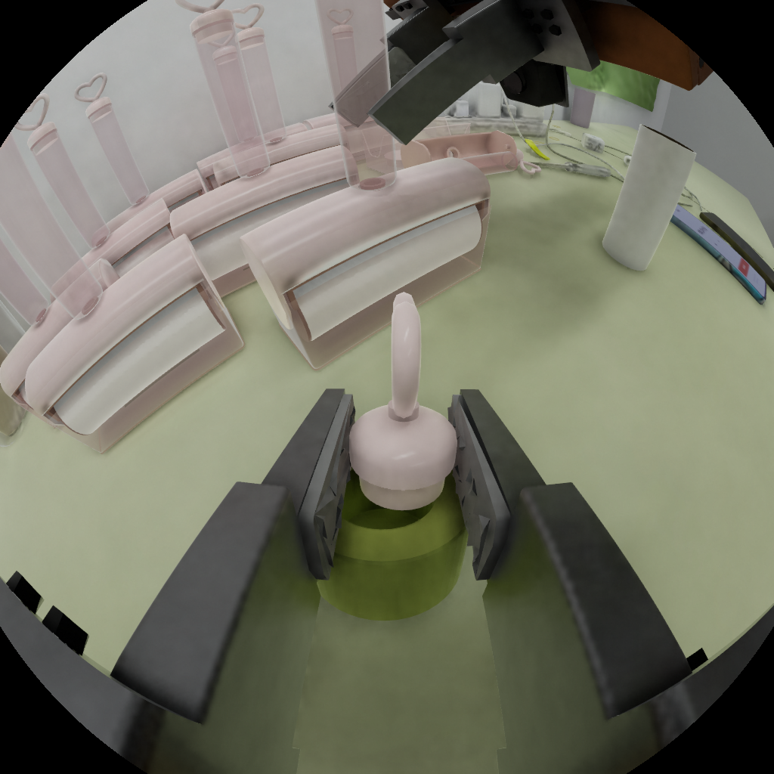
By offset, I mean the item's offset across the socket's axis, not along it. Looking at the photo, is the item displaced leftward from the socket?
No
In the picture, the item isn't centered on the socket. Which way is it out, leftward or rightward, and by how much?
Rightward, 4 mm
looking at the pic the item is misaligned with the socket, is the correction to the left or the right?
to the left
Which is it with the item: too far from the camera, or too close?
Too far from the camera, 3 mm.
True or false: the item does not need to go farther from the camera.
True
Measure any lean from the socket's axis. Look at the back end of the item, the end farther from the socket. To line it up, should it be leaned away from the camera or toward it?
Away
